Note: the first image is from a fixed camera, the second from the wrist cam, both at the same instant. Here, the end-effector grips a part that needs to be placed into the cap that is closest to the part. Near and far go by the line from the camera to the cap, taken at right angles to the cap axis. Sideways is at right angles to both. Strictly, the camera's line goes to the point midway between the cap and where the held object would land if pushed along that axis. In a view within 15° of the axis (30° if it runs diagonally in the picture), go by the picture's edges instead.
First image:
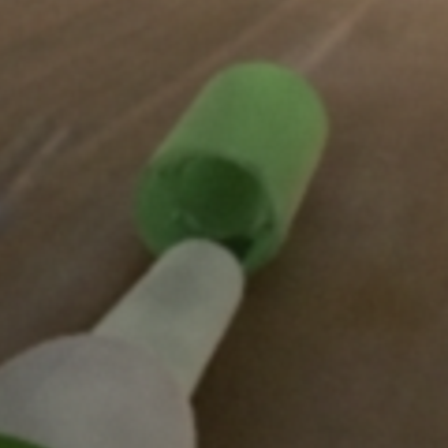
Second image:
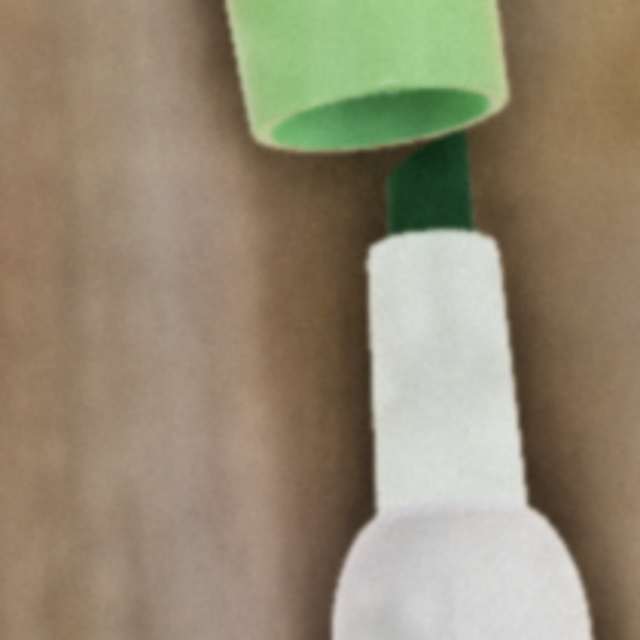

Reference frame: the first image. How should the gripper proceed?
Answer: Swing the part's rear end 5° to the right, pivoting on its leading end. Shift the part 4 mm to the left. Then push it straight in.
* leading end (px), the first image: (238, 240)
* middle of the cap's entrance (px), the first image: (208, 215)
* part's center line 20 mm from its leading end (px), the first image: (150, 368)
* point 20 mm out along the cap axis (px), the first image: (133, 342)
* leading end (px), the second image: (438, 131)
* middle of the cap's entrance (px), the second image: (381, 119)
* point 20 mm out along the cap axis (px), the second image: (435, 449)
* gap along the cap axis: 1 mm
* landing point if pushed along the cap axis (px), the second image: (436, 117)
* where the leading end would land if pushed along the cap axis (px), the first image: (240, 235)
